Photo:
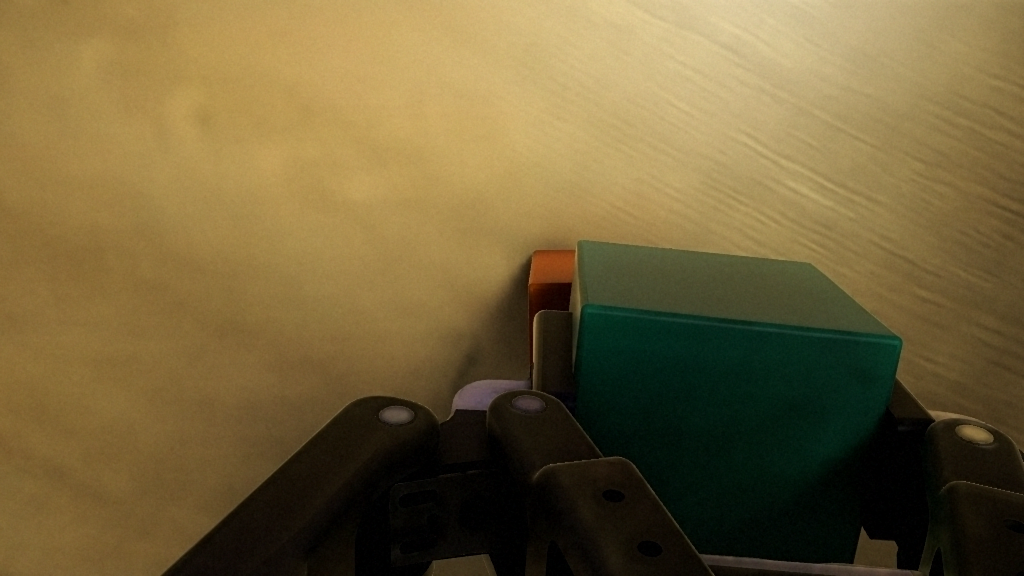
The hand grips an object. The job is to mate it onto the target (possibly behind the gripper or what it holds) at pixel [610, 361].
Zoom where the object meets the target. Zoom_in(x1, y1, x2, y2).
zoom_in(420, 106, 890, 576)
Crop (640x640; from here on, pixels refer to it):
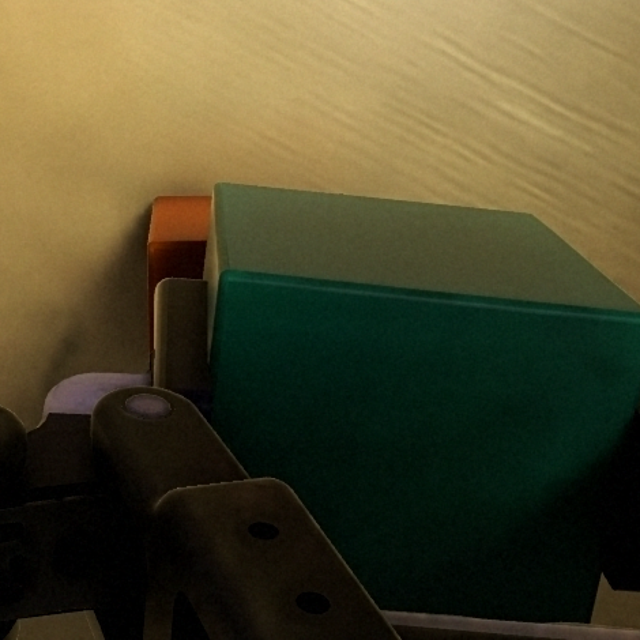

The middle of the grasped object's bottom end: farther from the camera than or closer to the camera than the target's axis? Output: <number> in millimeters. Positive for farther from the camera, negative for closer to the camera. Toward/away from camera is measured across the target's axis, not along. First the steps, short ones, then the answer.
Leading end at [351, 348], target at [259, 348]
Gap along the axis ≈ 14.4 mm
Pushed straight on, it lands at [340, 321]
Its miss has a component of 6.0 px closer to the camera
Scale that way ≈ 5.47 px/mm
Offset = 6.0 / 5.47 = 1.1 mm
=> -1.1

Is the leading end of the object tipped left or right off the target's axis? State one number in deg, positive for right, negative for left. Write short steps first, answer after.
Leading end at [351, 348]
50 mm back along its center line: [408, 492]
If it were straight, that would be at [405, 486]
The difference has a component of 1.8 px right
At about 8.57 px/mm, that's 1.8 / 8.57 = 0.2 mm
Its rear end leans asin(0.2 / 50) = 0° that way
=> 0

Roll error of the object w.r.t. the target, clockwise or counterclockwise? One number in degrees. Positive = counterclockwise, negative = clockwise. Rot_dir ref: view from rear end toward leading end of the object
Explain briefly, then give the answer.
Across its leading end, its midline runs from [196, 332] to [507, 365]
Matched to the target, that would run from [195, 349] to [509, 347]
So it's rolled about 7° clockwise
=> -7

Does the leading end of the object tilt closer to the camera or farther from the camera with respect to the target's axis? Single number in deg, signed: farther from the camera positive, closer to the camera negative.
-1
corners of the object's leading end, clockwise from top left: [213, 179], [536, 212], [480, 507], [180, 474]
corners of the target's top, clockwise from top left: [145, 240], [376, 238], [370, 452], [150, 451]
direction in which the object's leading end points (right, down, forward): [0.05, -0.26, 0.97]
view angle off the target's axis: 19°
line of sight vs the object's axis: 21°
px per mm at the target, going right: 5.7
